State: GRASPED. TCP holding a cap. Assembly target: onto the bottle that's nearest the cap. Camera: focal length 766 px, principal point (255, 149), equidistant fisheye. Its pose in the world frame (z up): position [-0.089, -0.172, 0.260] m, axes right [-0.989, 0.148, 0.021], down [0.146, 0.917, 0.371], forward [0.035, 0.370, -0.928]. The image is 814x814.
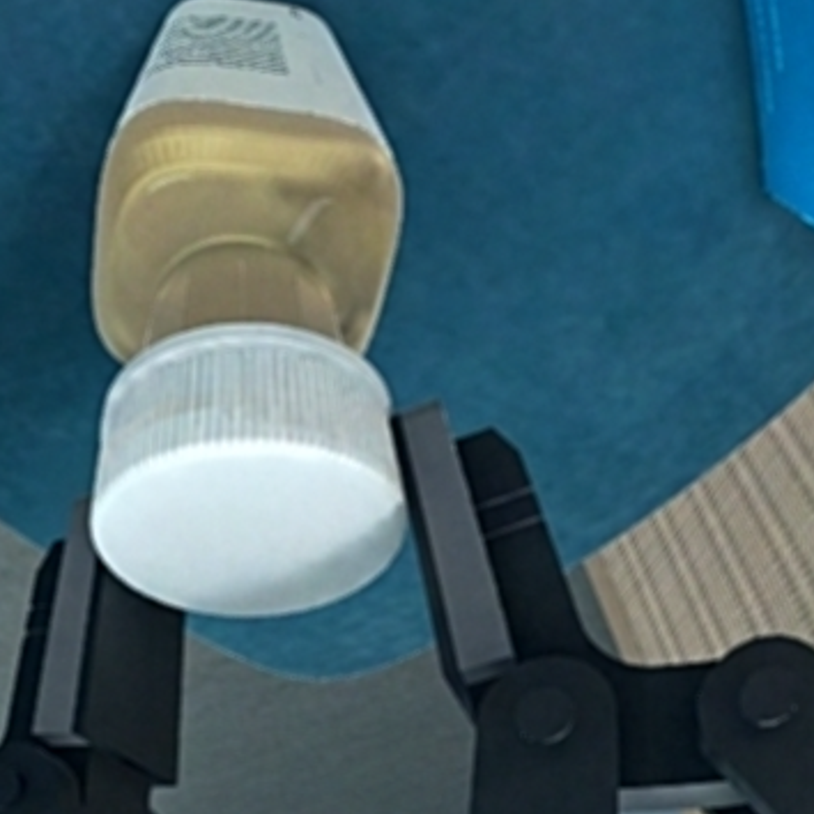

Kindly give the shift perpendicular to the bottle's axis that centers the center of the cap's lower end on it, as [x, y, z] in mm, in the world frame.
[1.3, 5.9, 0.0]

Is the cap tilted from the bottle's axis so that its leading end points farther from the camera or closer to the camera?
Closer

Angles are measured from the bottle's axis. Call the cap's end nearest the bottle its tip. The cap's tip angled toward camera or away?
toward

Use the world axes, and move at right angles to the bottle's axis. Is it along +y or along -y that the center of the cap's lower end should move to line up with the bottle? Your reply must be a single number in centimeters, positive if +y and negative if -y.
+0.59

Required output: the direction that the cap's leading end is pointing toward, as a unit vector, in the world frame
[-0.01, -0.08, -1.00]

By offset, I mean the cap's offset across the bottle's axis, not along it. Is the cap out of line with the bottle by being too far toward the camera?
Yes
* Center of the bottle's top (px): (244, 407)
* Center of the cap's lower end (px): (247, 431)
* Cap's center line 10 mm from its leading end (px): (248, 491)
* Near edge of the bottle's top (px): (242, 317)
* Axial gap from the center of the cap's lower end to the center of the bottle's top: 1.19 cm
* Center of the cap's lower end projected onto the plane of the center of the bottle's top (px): (246, 375)
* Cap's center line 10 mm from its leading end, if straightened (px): (249, 486)
